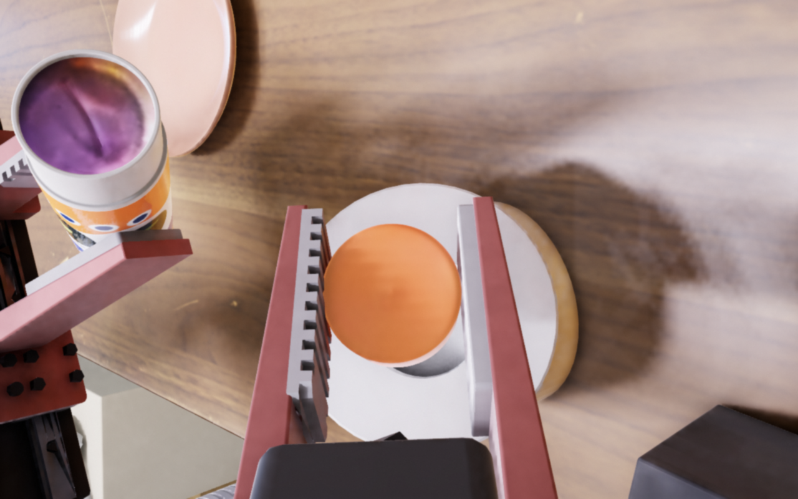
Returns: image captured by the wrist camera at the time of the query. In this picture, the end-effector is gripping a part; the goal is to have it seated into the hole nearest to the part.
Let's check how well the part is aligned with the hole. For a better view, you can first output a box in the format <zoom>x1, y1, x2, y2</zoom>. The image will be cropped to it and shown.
<zoom>340, 160, 600, 420</zoom>
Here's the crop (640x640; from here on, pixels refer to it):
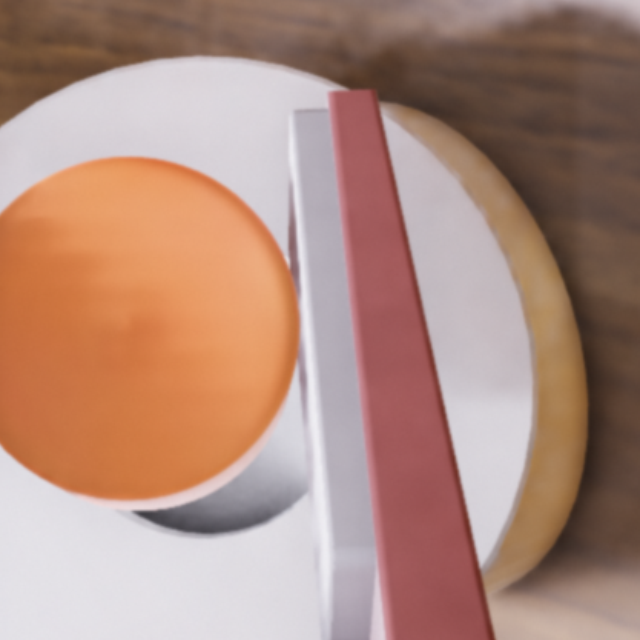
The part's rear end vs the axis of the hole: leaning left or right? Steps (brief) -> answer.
Leading end at (139, 355)
20 mm back along its center line: (129, 330)
If it were straight, that would be at (122, 340)
The difference has a component of 6.9 px right
At about 12.64 px/mm, that's 6.9 / 12.64 = 0.5 mm
Its rear end leans asin(0.5 / 20) = 1° that way, so its leading end points left
So: right
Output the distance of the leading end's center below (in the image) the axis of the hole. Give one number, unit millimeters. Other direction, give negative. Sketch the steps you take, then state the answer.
Leading end at (139, 355), hole at (201, 383)
Gap along the axis ≈ 27.3 mm
Pushed straight in, it lands at (158, 371)
Its miss has a component of 11.5 px up in the image
Scale that way ≈ 9.72 px/mm
Offset = 11.5 / 9.72 = 1.2 mm
So: -1.2
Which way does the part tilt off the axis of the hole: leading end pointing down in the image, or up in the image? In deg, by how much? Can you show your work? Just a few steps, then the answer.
Leading end at (139, 355)
20 mm back along its center line: (129, 330)
If it were straight, that would be at (122, 340)
The difference has a component of 9.6 px up in the image
At about 12.7 px/mm, that's 9.6 / 12.7 = 0.8 mm
Its rear end leans asin(0.8 / 20) = 2° that way, so its leading end points down in the image
So: down, 2°
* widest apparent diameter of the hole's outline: 307 px
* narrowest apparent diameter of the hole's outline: 304 px
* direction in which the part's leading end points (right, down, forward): [0.04, 0.17, 0.98]
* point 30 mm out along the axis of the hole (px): (188, 367)
